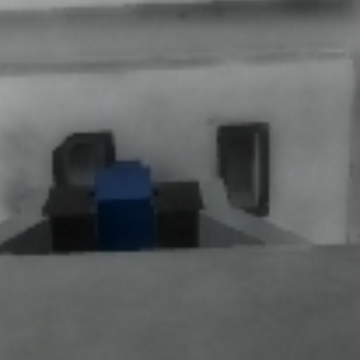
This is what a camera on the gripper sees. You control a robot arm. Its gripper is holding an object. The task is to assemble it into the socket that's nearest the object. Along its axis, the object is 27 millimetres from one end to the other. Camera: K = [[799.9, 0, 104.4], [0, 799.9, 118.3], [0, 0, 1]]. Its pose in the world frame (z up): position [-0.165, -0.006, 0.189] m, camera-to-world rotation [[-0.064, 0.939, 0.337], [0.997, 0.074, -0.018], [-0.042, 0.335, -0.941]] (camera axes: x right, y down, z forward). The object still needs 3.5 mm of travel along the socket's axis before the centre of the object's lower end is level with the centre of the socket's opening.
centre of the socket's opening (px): (85, 178)
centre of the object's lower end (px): (126, 193)
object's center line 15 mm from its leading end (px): (126, 221)
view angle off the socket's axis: 24 degrees
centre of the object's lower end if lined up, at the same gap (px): (84, 184)
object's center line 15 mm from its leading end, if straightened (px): (125, 223)
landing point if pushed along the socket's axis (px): (126, 187)
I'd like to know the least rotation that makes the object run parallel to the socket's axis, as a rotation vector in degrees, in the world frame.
[1, 2, 0]
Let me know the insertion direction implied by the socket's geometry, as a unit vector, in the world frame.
[0.00, 0.00, -1.00]
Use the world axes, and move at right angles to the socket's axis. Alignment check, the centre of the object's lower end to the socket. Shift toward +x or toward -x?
-x
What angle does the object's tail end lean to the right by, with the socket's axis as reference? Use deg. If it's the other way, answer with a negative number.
1
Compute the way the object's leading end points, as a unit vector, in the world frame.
[0.03, -0.01, -1.00]
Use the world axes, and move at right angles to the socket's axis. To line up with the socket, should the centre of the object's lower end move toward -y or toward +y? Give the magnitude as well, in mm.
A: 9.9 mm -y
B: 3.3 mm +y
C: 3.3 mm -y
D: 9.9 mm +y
A
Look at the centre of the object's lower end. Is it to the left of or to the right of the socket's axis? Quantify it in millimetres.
9.9 mm right
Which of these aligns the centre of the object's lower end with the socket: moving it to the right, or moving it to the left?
left
